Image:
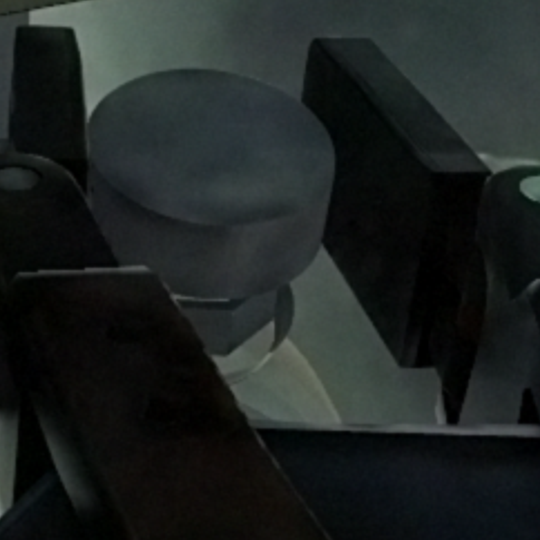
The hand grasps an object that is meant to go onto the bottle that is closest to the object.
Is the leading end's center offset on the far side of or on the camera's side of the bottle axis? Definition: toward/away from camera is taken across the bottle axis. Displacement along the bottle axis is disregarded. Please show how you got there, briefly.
Leading end at [199, 214], bottle at [188, 245]
Gap along the axis ≈ 9.0 mm
Pushed straight on, it lands at [192, 270]
Its miss has a component of 23.8 px towards the camera
Scale that way ≈ 5.76 px/mm
Offset = 23.8 / 5.76 = 4.1 mm
Answer: Camera's side
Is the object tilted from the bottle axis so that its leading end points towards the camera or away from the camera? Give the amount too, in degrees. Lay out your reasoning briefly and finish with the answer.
If it were straight, the object would be seen about 48° from end-on
It's seen about 48° from end-on
Its rear end leans 48 - 48 = 0°
Answer: 0°
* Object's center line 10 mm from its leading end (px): [208, 147]
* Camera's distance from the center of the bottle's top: 17.5 cm
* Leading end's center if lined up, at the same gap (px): [195, 190]
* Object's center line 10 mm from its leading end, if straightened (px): [208, 147]
